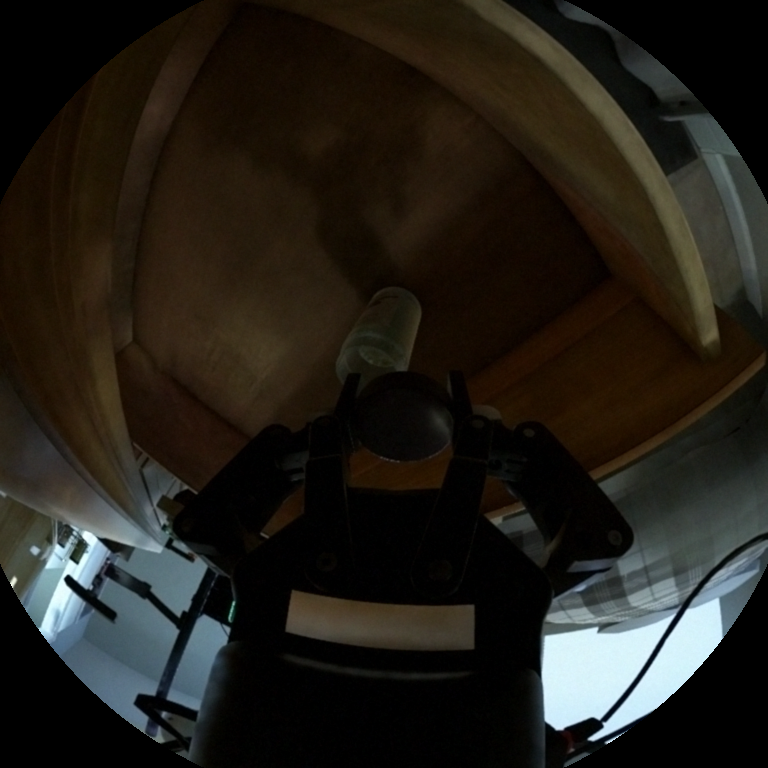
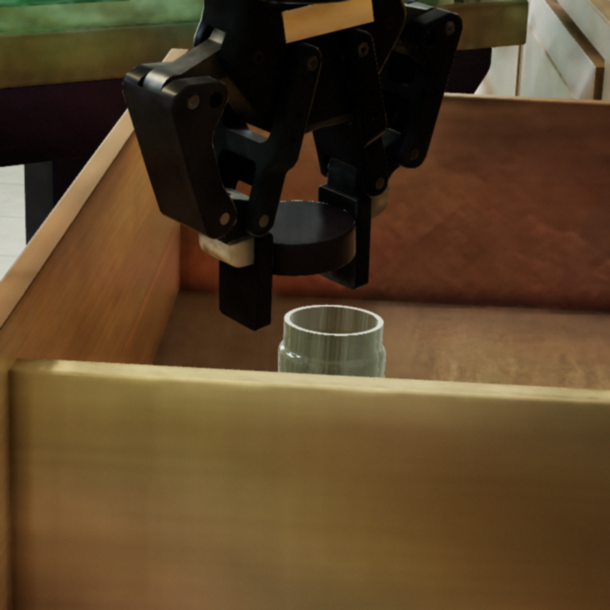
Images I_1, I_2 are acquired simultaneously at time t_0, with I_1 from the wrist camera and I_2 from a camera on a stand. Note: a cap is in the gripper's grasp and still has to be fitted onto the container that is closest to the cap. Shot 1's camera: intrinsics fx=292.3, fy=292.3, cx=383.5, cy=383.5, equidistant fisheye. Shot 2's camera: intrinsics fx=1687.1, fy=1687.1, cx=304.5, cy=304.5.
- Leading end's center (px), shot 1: (404, 411)
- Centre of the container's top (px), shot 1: (367, 374)
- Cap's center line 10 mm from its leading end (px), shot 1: (403, 426)
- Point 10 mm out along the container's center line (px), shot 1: (363, 385)
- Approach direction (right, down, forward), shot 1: [0.21, -0.63, 0.75]
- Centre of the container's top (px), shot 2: (333, 319)
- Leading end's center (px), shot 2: (295, 252)
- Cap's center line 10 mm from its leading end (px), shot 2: (295, 227)
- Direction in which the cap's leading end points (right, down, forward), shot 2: [0.01, 0.91, 0.42]
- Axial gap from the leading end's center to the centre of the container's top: 32.7 mm
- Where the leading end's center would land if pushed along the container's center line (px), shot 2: (292, 336)
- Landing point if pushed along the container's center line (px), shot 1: (414, 368)
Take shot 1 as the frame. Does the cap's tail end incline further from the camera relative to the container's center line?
No
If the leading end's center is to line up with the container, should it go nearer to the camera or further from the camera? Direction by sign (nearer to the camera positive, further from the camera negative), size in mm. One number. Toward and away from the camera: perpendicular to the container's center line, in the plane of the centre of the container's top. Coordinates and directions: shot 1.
-14.0
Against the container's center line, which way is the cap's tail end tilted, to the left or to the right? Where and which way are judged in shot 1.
Right
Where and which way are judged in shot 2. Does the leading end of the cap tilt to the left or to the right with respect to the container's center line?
Right
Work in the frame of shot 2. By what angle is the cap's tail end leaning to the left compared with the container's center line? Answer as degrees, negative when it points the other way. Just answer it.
3
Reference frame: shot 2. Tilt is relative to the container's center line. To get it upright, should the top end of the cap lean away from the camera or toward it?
away
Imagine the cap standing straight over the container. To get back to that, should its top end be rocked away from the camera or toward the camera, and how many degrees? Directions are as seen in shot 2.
Away from the camera, 8 degrees.
